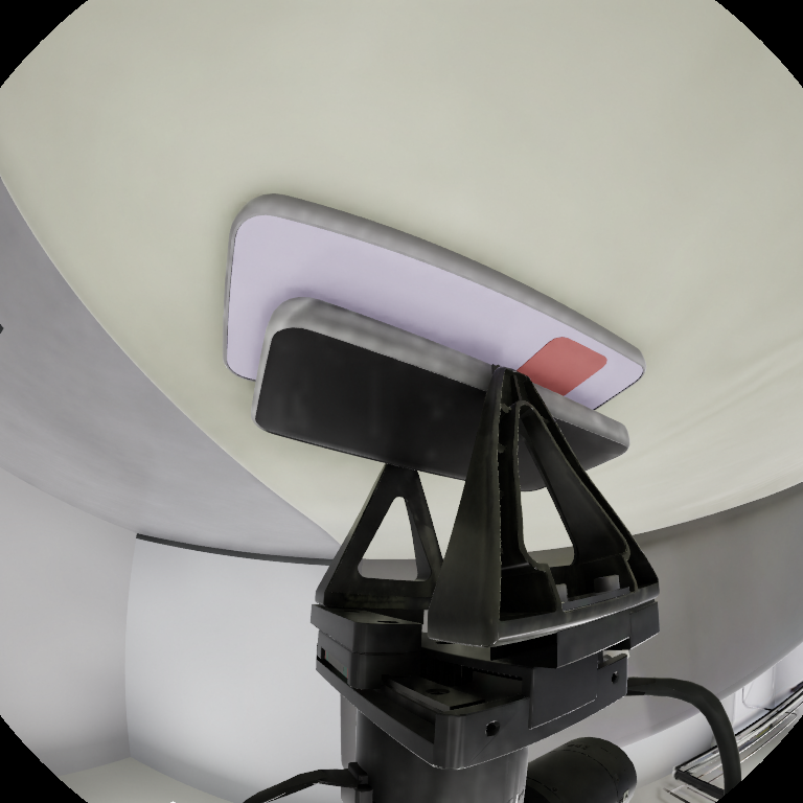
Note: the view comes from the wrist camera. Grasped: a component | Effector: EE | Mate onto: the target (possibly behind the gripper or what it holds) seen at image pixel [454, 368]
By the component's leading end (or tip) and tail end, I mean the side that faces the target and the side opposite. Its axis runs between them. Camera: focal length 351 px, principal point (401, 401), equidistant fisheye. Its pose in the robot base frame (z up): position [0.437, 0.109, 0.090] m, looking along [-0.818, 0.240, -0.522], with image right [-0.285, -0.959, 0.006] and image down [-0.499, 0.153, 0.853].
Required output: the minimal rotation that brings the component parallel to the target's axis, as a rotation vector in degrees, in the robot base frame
[4, -1, 0]
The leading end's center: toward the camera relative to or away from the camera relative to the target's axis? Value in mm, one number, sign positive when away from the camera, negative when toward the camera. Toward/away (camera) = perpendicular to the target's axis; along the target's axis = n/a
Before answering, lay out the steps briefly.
Leading end at (455, 418), target at (454, 368)
Gap along the axis ≈ 7.0 mm
Pushed straight on, it lands at (454, 404)
Its miss has a component of 35.1 px away from the camera
Scale that way ≈ 1.42 px/mm
Offset = 35.1 / 1.42 = 24.7 mm
Final answer: 24.7
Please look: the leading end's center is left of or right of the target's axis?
left
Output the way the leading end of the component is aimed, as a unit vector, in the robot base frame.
[-0.02, -0.07, -1.00]
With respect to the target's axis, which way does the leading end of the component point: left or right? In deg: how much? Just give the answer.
4° right
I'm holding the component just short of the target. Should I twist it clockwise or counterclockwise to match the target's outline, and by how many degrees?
Counterclockwise, 2 degrees.
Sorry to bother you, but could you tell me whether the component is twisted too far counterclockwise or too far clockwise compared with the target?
Clockwise
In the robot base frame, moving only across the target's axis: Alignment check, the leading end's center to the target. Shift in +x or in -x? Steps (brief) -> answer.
Move right ≈ 1.5 mm, along [-0.10, -0.99, 0.00]
Move away from the camera ≈ -24.8 mm, along [-0.99, 0.10, 0.00]
x: 1.5 × -0.1 + -24.8 × -0.99 = 24.4 mm
Final answer: +x
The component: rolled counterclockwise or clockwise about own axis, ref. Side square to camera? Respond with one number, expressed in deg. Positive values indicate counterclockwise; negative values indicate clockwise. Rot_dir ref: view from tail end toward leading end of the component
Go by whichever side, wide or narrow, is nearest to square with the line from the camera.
-34
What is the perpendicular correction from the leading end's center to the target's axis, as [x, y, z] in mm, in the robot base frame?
[24.5, -4.1, 0.0]
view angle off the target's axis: 54°
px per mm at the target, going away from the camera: 1.7
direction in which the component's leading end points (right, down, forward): [0.07, -0.85, 0.52]
